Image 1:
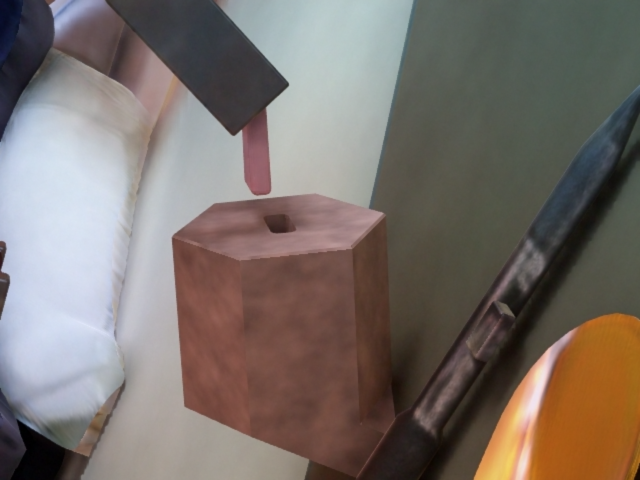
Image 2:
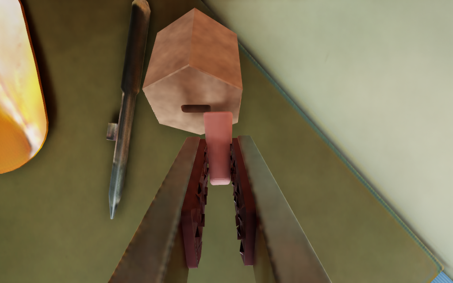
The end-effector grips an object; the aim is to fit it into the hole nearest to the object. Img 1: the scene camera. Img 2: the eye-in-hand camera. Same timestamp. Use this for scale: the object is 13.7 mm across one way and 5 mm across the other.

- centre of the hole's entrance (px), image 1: (279,223)
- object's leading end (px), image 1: (258,189)
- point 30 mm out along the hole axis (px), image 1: (272,99)
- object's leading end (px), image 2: (217,113)
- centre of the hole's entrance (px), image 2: (196,108)
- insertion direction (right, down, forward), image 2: [-0.04, -0.87, 0.49]
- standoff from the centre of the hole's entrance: 5.6 mm
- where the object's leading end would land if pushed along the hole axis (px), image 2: (217,104)
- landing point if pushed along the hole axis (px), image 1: (259,211)
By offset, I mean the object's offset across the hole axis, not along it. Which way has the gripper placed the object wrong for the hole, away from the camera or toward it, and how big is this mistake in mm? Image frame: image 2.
Toward the camera, 3.9 mm.
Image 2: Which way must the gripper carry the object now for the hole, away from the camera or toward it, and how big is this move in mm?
Away from the camera, 3.9 mm.
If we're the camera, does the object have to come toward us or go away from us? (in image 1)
toward us
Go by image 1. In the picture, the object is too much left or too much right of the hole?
Too much left
